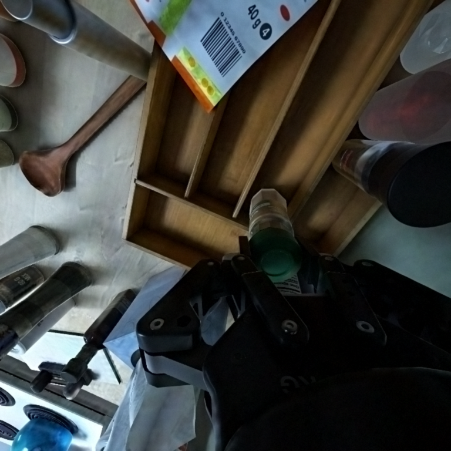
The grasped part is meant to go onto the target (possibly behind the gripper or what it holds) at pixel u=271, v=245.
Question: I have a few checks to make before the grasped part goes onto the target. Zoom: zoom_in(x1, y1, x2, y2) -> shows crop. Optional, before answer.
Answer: zoom_in(220, 200, 320, 300)
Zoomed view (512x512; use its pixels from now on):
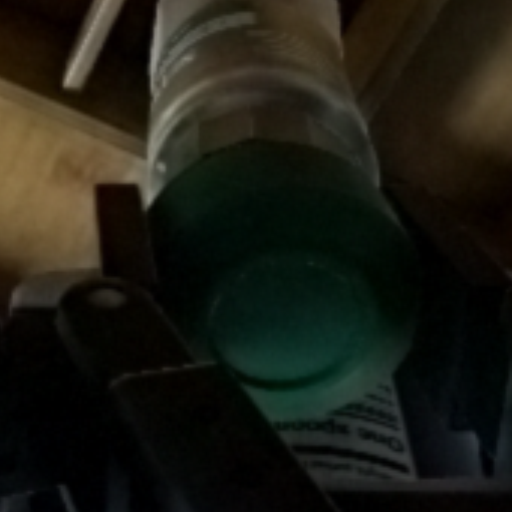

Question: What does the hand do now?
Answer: Swing the grasped part's tail end 7° to the left, pivoting on its leading end. Move the grasped part 2.0 mm away from the viewer. Then guide it straight on.
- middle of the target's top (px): (263, 232)
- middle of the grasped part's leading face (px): (262, 255)
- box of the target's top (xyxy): [158, 137, 373, 319]
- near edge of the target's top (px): (254, 137)
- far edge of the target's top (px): (271, 320)
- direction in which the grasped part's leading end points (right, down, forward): [0.03, -0.44, 0.90]
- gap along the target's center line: 10.2 mm
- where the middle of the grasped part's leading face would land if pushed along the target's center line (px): (259, 222)
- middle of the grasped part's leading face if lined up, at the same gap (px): (266, 265)
